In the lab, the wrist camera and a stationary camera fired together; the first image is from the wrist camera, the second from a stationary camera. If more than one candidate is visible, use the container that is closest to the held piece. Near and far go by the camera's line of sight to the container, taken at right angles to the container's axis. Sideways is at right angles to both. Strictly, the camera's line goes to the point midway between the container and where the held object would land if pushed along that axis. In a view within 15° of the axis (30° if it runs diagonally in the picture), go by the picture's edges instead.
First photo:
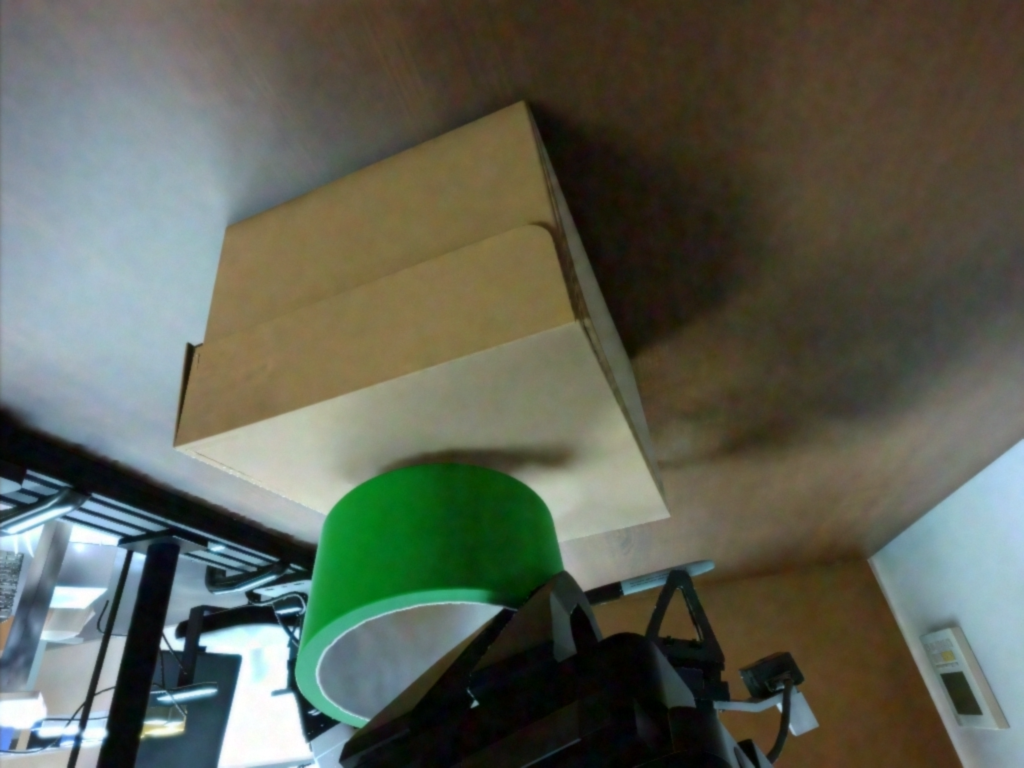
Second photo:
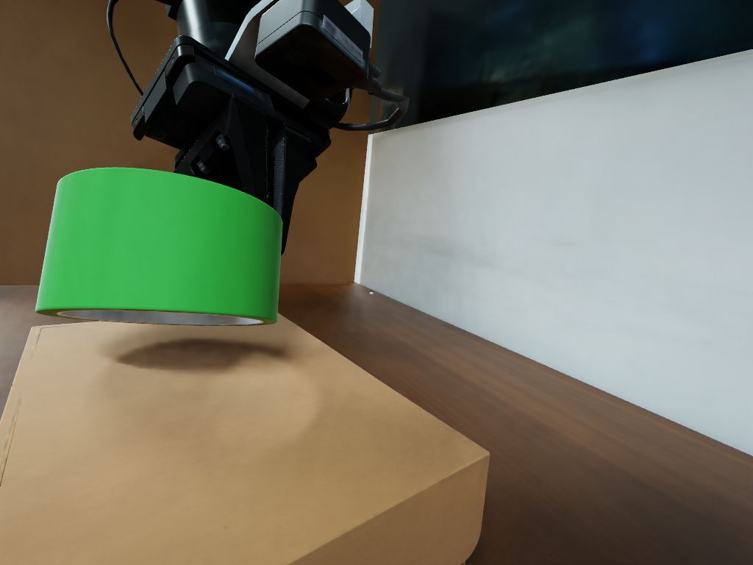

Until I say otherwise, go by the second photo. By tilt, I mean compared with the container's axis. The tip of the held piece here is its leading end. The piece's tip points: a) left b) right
a

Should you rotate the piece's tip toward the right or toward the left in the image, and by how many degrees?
Toward the right, 4°

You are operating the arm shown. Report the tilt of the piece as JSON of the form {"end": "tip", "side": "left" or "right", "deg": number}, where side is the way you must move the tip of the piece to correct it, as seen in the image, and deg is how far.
{"end": "tip", "side": "right", "deg": 4}

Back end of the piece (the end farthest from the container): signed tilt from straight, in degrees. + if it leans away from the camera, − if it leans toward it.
21°

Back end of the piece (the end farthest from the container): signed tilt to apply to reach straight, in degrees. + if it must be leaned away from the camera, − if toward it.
-21°

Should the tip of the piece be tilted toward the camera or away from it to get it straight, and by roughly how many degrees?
Away from the camera, 21°

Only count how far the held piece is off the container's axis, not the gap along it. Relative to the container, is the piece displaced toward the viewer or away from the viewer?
Away from the viewer

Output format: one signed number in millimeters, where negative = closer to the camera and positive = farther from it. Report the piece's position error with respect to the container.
12.9

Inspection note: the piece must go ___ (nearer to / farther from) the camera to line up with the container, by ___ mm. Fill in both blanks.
Nearer to, 12.9 mm

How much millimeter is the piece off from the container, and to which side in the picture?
18.2 mm to the left

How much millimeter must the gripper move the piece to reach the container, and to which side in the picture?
18.2 mm to the right

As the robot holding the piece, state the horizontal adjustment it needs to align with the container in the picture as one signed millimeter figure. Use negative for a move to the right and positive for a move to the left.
-18.2 mm
